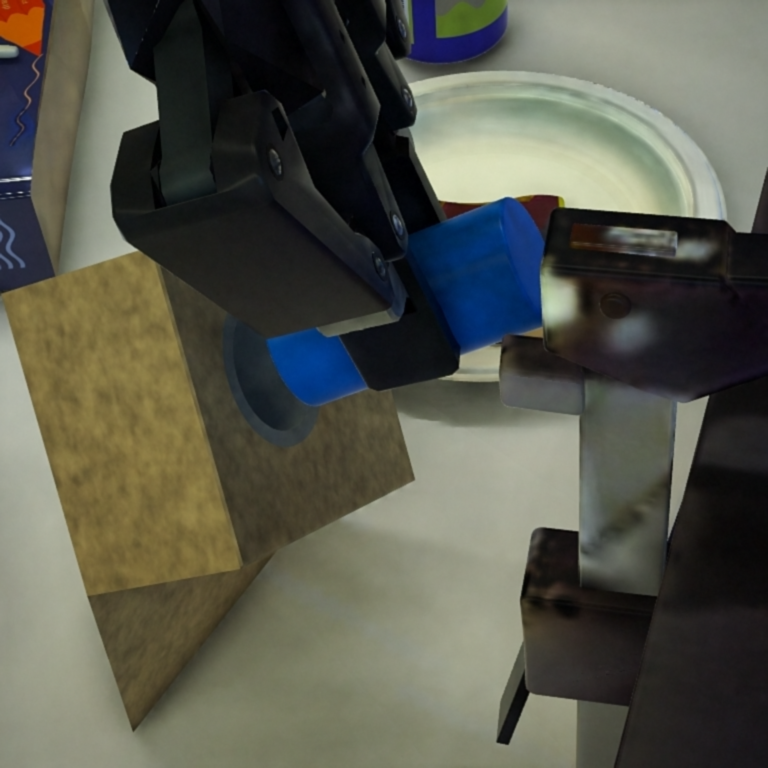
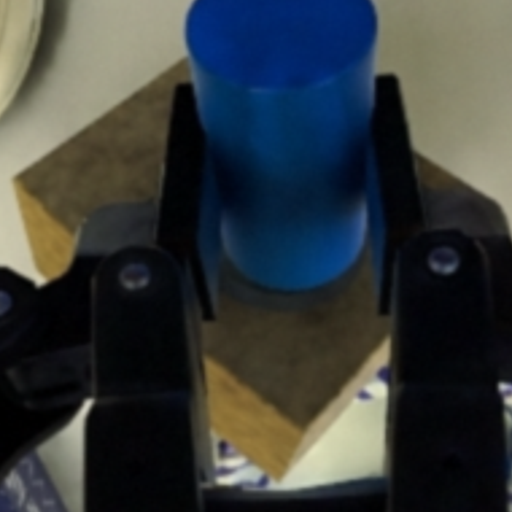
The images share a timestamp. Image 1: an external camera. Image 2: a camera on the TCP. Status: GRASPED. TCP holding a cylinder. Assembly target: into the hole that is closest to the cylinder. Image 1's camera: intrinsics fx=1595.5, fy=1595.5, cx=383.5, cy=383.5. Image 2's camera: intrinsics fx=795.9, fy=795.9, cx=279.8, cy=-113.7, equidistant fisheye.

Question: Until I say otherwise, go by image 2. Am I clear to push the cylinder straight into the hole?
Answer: Not yet. Tilt the cylinder's back end 9 degrees to the right, pivoting on its leading end. Move the cylinder 2.8 mm to the left and 4.9 mm away from the viewer. Then push it straight in.
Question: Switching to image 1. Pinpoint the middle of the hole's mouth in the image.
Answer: (273, 365)
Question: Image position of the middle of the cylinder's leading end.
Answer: (295, 347)
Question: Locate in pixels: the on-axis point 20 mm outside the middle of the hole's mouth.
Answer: (344, 347)
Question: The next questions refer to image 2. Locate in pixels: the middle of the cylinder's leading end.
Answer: (293, 229)
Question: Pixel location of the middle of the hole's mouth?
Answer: (279, 232)
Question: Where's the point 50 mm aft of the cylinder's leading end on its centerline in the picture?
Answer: (281, 63)
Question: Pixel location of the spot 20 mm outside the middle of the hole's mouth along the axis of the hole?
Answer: (290, 181)
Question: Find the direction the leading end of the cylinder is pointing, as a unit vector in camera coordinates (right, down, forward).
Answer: [0.05, 0.83, 0.56]
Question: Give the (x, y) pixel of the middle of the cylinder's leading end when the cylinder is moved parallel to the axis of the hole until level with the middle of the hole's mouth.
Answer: (287, 253)
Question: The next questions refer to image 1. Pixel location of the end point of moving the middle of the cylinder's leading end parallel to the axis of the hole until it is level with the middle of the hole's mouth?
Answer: (259, 356)
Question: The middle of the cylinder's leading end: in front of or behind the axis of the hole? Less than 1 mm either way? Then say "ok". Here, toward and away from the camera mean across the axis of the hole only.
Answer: In front
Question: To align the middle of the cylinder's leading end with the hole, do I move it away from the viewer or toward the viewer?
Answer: Away
